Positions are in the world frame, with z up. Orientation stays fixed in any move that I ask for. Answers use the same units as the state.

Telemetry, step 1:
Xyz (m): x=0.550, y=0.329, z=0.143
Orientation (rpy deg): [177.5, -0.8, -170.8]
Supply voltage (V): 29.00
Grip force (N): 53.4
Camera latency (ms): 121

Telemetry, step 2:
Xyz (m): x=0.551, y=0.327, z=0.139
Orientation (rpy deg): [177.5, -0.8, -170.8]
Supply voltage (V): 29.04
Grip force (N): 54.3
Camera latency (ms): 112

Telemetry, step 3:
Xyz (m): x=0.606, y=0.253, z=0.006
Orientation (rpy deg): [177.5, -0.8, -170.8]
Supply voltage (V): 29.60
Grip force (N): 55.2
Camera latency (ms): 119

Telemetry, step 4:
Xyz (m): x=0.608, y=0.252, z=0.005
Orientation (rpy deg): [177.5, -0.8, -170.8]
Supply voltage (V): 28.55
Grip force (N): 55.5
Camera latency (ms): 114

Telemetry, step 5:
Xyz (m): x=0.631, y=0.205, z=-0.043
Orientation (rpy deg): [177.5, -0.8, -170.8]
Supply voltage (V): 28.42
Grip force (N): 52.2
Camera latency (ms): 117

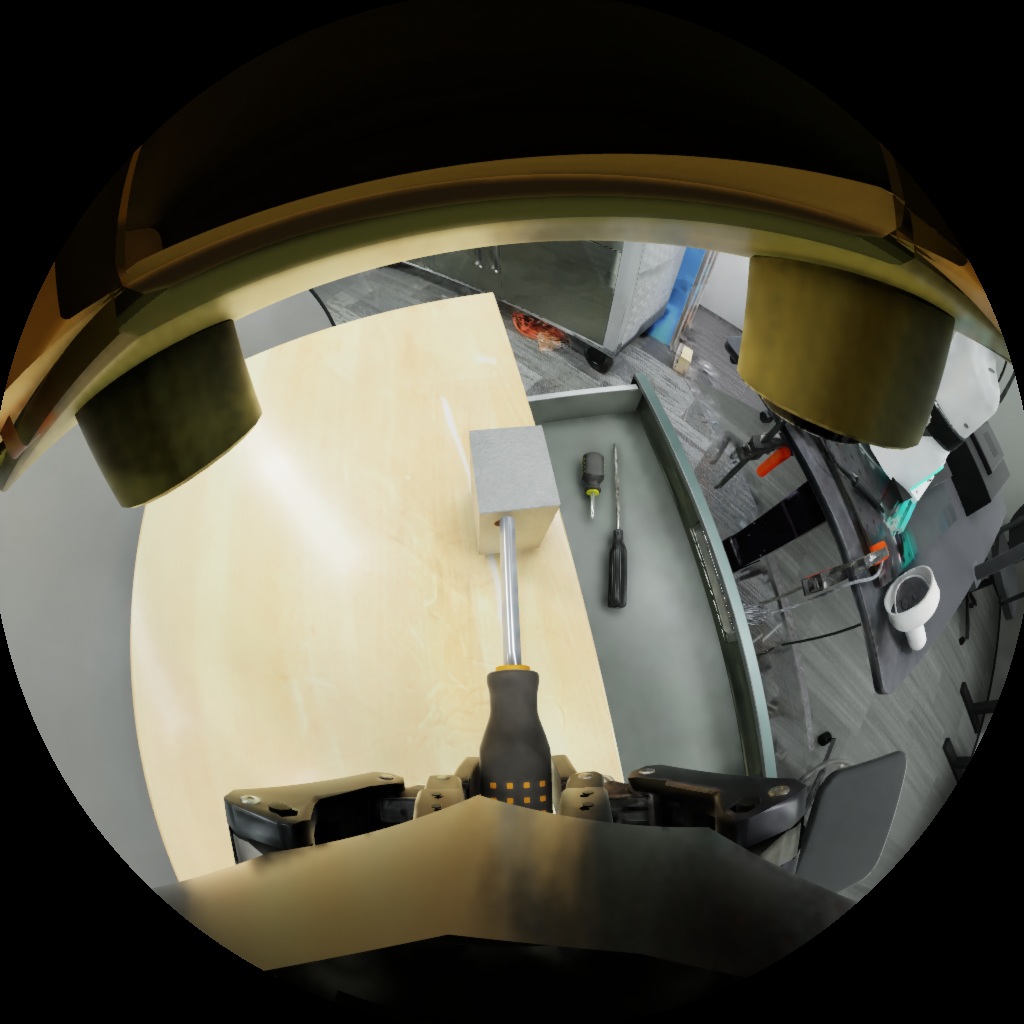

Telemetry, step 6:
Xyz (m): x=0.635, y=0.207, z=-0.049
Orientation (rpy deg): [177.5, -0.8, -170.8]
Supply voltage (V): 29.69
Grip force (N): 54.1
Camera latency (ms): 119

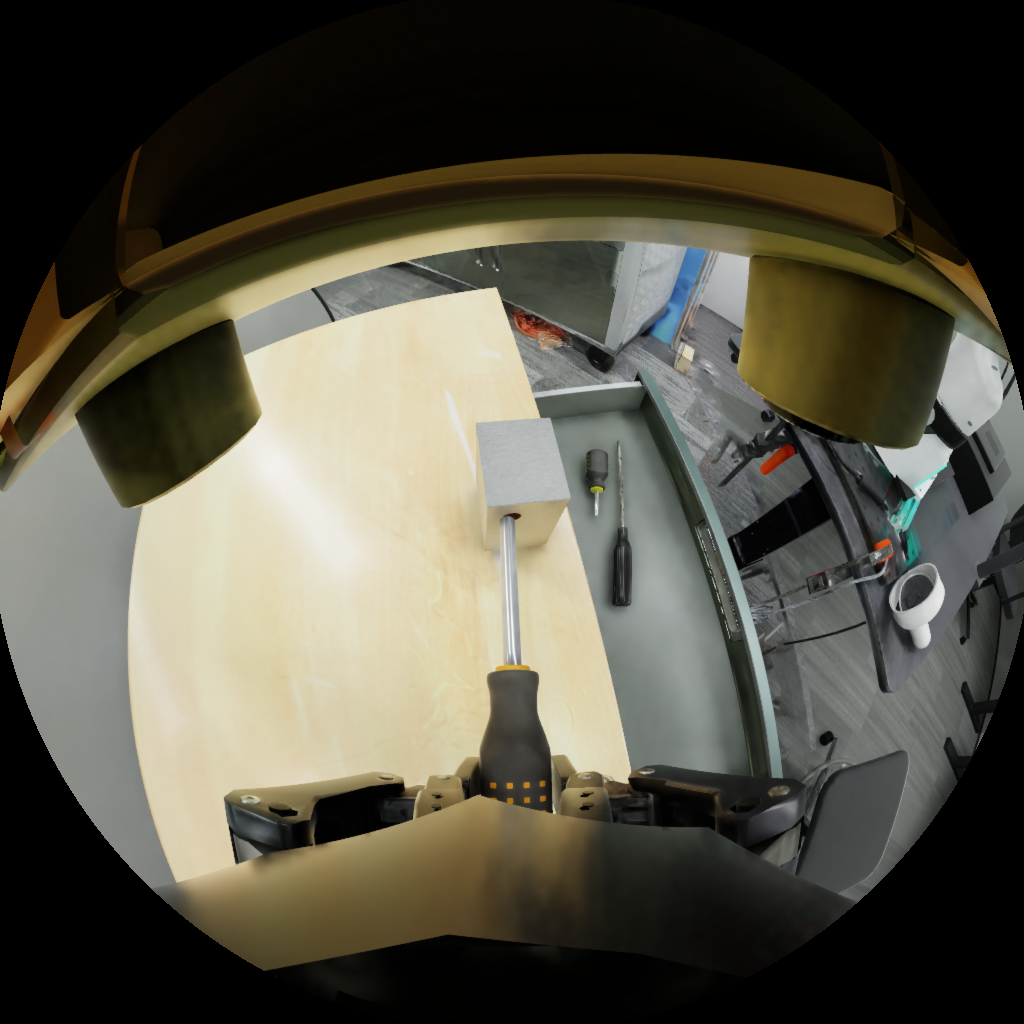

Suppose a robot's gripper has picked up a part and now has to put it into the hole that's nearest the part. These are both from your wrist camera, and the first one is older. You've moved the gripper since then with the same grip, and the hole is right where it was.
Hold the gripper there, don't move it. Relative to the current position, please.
x=0.000, y=0.000, z=0.000
